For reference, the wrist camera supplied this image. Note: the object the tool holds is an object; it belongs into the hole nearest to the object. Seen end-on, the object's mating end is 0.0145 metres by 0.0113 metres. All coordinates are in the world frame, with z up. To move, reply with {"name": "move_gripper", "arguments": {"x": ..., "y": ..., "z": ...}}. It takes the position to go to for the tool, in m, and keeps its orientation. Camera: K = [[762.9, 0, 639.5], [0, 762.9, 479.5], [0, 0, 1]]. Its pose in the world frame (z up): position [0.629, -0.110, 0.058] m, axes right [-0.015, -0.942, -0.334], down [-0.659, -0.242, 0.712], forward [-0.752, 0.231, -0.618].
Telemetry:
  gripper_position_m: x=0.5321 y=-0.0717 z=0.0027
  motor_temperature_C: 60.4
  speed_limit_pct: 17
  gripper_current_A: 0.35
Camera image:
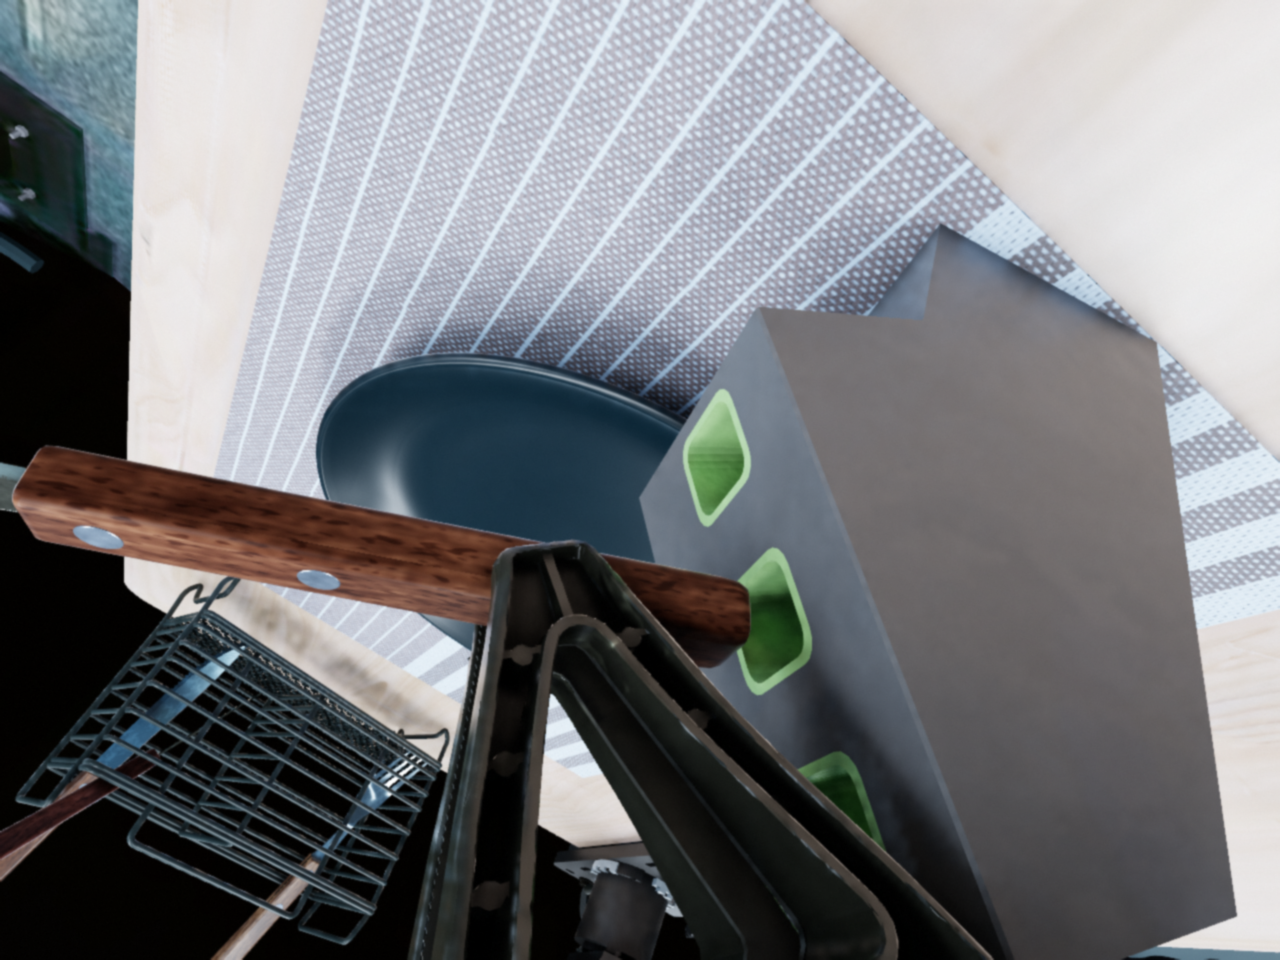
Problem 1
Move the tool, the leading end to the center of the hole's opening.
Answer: {"name": "move_gripper", "arguments": {"x": 0.5239, "y": -0.0756, "z": -0.0047}}

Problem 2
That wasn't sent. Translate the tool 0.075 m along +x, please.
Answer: {"name": "move_gripper", "arguments": {"x": 0.6071, "y": -0.0717, "z": 0.0027}}
